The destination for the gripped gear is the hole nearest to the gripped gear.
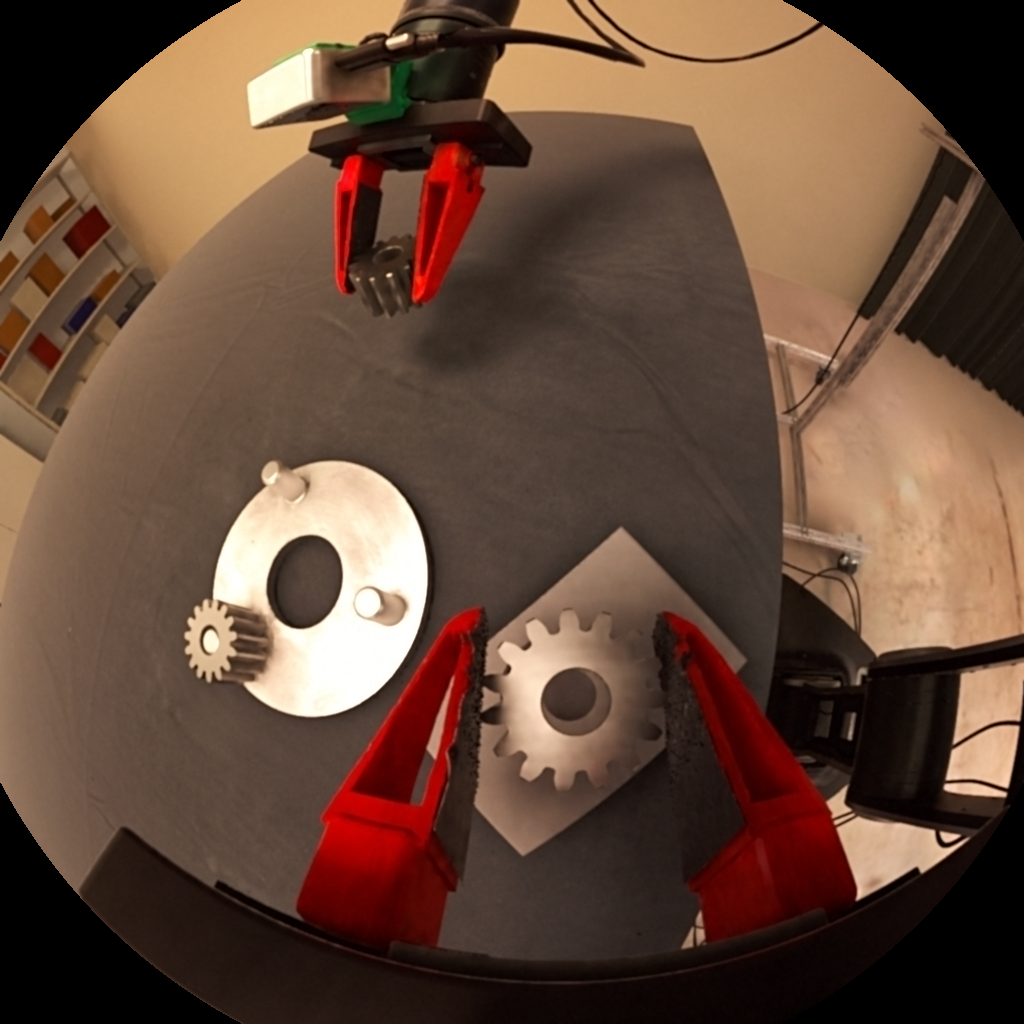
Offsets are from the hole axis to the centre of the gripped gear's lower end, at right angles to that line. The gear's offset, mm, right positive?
2.6 mm
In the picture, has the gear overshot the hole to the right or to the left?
It has overshot to the right.
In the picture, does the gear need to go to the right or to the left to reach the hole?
It needs to go to the left.
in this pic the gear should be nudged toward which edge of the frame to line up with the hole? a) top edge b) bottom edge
b
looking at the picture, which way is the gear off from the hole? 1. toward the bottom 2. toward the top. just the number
2
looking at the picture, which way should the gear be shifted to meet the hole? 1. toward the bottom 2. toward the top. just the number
1
